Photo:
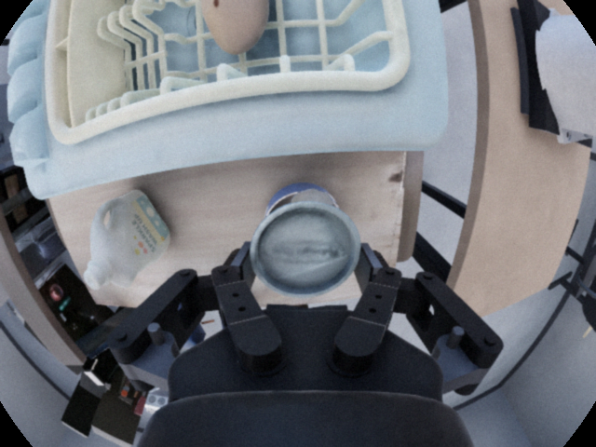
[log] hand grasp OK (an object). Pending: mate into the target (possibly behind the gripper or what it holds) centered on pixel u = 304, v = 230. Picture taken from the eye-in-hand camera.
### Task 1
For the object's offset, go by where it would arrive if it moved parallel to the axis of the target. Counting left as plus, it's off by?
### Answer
1.9 mm

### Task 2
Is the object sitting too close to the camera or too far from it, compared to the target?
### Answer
Too close

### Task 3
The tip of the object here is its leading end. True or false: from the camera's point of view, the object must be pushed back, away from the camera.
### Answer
True
